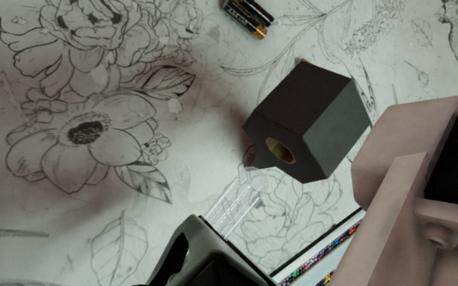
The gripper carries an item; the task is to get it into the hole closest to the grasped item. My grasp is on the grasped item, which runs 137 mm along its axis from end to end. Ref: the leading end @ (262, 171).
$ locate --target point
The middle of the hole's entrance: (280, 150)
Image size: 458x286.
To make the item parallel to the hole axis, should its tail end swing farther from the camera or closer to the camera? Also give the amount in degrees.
Closer, 12 degrees
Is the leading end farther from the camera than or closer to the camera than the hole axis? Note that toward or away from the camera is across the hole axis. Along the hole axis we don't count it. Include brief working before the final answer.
Leading end at (262, 171), hole at (280, 150)
Gap along the axis ≈ 18.5 mm
Pushed straight in, it lands at (282, 147)
Its miss has a component of 4.2 px closer to the camera
Scale that way ≈ 0.67 px/mm
Offset = 4.2 / 0.67 = 6.3 mm
Final answer: Closer
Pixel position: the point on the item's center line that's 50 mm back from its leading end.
(201, 243)
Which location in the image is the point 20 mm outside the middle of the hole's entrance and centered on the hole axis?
(258, 175)
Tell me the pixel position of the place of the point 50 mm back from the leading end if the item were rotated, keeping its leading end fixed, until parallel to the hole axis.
(197, 245)
